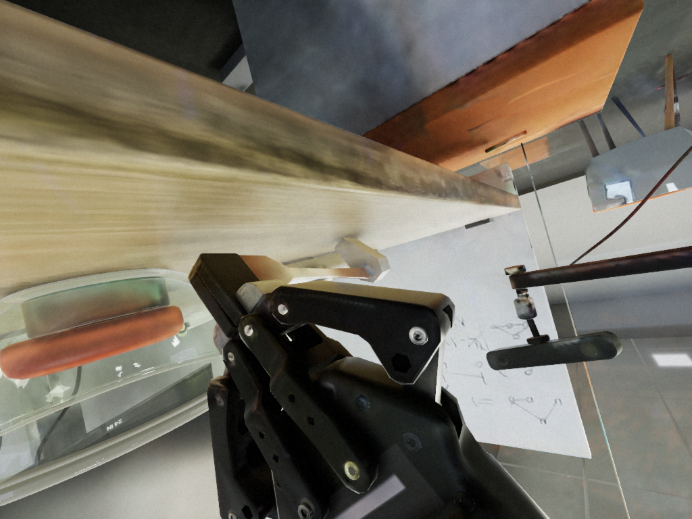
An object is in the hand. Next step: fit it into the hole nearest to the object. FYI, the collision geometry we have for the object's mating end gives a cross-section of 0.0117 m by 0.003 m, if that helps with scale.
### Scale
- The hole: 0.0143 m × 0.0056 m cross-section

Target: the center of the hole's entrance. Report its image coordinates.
(368, 269)

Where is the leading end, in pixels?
(366, 273)

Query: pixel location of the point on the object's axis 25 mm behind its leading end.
(352, 273)

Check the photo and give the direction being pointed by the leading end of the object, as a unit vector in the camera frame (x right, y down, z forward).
[0.50, 0.04, 0.86]

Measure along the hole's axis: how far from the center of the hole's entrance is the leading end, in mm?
Hard to tell when looking along the axis: about 0 to 23 mm. A side view would help.

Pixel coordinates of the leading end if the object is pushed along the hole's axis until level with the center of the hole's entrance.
(367, 272)

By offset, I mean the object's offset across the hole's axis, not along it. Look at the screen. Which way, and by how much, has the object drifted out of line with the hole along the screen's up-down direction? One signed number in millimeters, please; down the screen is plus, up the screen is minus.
+2.9 mm

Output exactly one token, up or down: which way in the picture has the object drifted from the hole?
down

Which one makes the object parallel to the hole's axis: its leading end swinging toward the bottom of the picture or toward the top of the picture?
up

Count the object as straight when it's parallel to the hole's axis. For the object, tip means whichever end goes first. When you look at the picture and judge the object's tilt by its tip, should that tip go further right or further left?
The tip should go further left.

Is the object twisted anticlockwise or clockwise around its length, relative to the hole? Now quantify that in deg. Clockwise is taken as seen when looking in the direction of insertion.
15° clockwise

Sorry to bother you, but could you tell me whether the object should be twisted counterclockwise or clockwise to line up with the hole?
Counterclockwise

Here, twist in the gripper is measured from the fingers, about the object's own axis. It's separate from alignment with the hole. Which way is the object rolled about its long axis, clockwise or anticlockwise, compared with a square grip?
clockwise
